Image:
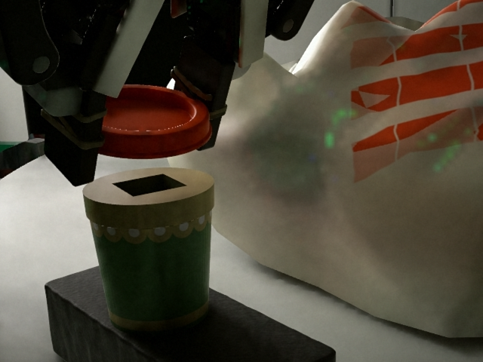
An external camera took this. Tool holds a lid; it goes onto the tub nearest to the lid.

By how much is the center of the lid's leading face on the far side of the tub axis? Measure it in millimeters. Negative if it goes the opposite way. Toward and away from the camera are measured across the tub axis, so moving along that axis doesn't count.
3.8
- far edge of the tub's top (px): [147, 167]
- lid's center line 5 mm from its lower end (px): [138, 114]
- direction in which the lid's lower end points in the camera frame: [-0.08, 0.89, 0.45]
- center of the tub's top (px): [148, 184]
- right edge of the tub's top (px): [214, 178]
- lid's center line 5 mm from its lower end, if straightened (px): [137, 114]
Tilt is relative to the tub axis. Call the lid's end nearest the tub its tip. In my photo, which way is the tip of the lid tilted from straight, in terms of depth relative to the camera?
Away from the camera
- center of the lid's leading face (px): [138, 128]
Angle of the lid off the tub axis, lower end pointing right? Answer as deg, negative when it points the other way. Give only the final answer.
-6
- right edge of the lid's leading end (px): [211, 129]
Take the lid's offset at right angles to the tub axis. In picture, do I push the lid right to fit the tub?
Yes
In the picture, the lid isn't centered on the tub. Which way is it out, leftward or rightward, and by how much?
Leftward, 1.9 mm
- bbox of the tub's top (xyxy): [82, 166, 213, 204]
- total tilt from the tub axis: 13 degrees
